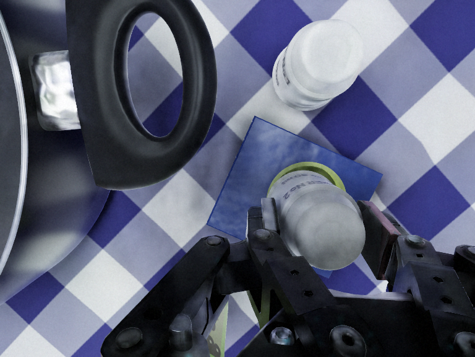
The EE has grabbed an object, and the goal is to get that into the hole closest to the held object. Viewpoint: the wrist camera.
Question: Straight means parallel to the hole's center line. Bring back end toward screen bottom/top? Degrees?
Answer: Toward screen bottom, 3°
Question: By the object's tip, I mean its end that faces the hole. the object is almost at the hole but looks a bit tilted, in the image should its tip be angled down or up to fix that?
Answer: its tip should be angled up.
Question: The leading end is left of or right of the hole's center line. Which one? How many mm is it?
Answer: Left, 5.1 mm
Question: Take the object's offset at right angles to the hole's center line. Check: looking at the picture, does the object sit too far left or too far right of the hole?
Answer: Too far left
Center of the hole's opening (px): (306, 201)
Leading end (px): (302, 207)
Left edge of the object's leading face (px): (265, 206)
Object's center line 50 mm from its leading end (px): (320, 226)
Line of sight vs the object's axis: 14 degrees
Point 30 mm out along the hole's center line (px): (315, 213)
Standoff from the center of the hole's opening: 14.5 mm
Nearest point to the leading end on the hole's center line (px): (310, 206)
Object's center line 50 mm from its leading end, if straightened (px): (320, 232)
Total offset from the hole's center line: 5.1 mm
